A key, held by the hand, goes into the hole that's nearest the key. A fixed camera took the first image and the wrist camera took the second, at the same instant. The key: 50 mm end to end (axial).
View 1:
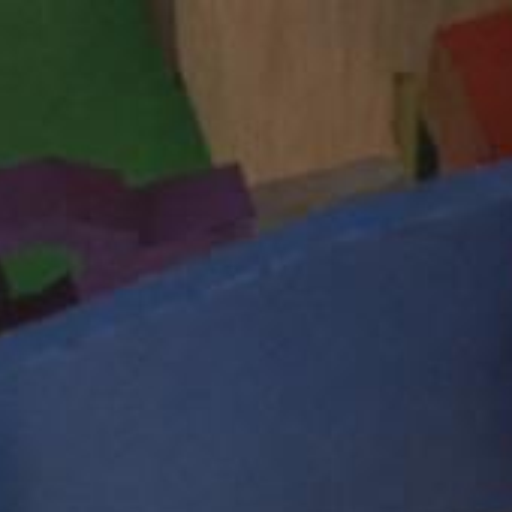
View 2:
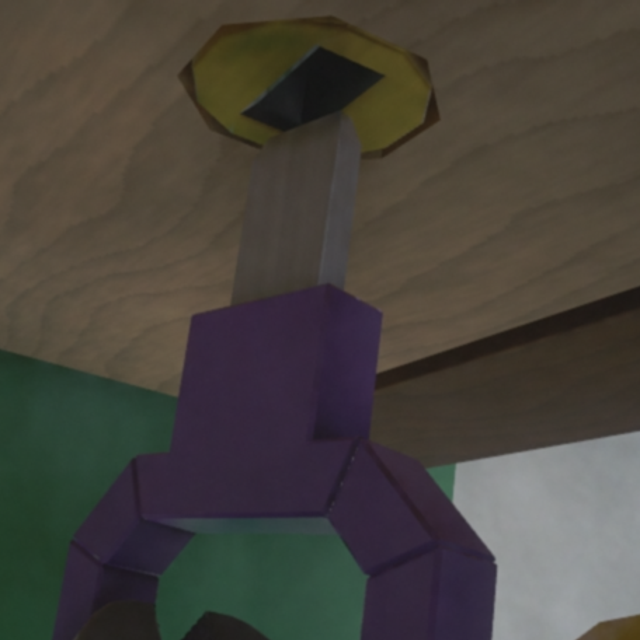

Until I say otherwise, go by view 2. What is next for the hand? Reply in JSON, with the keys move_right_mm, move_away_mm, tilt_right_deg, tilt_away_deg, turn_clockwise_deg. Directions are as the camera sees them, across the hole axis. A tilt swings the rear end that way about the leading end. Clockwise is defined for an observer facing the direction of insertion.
{"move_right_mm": -0.4, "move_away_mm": -0.2, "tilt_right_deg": -1, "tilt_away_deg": 1, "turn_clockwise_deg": -16}

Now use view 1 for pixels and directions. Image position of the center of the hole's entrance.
(425, 174)

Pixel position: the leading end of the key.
(402, 183)

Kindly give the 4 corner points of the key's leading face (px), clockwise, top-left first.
(404, 153), (411, 176), (399, 213), (392, 191)

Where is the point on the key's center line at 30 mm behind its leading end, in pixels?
(86, 258)

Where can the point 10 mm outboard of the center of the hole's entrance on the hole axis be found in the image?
(322, 199)

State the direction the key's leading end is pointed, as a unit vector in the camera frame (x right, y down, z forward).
[0.96, -0.24, 0.11]

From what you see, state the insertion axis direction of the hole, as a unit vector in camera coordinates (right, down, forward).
[0.96, -0.25, 0.10]

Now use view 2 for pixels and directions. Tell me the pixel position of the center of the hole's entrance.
(308, 95)

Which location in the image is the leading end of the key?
(309, 126)

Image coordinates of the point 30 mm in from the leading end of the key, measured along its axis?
(255, 512)

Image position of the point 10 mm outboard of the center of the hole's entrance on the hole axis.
(289, 214)

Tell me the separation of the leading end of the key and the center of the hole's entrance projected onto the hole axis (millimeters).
2 mm

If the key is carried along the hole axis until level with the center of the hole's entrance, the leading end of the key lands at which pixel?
(313, 97)

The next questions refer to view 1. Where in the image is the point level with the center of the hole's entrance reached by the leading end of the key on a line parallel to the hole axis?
(427, 177)

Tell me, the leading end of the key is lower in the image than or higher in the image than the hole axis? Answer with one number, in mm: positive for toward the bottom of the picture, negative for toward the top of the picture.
0
